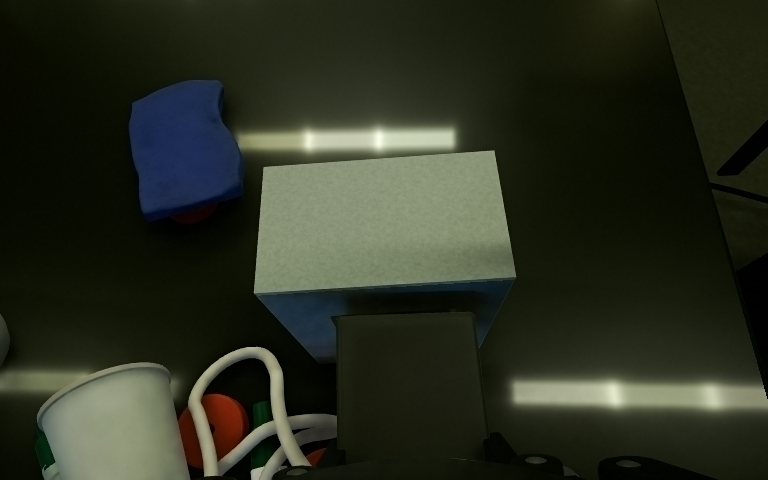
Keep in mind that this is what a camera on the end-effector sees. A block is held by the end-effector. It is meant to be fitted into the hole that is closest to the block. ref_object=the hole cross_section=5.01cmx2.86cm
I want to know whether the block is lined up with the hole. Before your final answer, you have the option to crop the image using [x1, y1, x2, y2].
[250, 160, 570, 480]
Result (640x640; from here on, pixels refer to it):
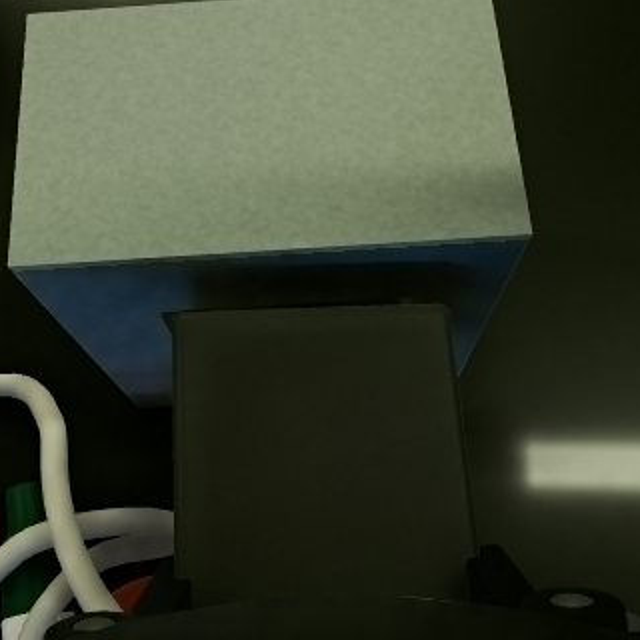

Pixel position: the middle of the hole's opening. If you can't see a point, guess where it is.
[288, 324]

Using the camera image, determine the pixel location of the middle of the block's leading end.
[305, 324]

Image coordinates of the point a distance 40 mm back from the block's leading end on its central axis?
[321, 565]

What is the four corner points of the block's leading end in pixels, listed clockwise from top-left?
[171, 309], [450, 300], [419, 336], [176, 344]

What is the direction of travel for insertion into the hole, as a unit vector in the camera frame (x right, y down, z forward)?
[-0.04, -0.90, 0.43]

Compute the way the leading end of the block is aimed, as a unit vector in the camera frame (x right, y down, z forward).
[-0.05, -0.91, 0.40]

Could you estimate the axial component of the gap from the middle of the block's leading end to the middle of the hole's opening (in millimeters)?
7.9 mm

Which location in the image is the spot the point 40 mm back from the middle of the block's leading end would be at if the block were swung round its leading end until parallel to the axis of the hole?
[320, 565]

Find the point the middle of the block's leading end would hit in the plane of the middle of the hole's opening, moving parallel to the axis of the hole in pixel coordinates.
[302, 282]

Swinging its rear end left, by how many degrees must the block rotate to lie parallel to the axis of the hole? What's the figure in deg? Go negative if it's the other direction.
0

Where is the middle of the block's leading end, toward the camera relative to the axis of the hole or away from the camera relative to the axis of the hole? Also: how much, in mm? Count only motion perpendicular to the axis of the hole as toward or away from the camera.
Toward, 27.6 mm

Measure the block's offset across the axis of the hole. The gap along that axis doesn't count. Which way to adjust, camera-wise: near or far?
Far.

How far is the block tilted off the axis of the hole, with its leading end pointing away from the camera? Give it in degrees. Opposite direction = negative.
-2

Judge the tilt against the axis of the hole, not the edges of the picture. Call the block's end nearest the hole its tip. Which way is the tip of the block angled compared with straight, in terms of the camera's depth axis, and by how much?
Toward the camera, 2°

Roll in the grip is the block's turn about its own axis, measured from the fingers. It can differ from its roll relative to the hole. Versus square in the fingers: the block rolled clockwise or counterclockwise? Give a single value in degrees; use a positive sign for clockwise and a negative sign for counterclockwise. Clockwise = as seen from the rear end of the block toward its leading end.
7

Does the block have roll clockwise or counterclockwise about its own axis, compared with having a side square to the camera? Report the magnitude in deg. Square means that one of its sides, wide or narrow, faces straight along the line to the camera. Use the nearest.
Clockwise, 6°

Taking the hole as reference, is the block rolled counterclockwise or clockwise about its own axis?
Clockwise

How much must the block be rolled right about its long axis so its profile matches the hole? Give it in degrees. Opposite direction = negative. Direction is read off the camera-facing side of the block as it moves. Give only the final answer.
-7

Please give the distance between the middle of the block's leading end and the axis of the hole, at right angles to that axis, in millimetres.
27.8 mm
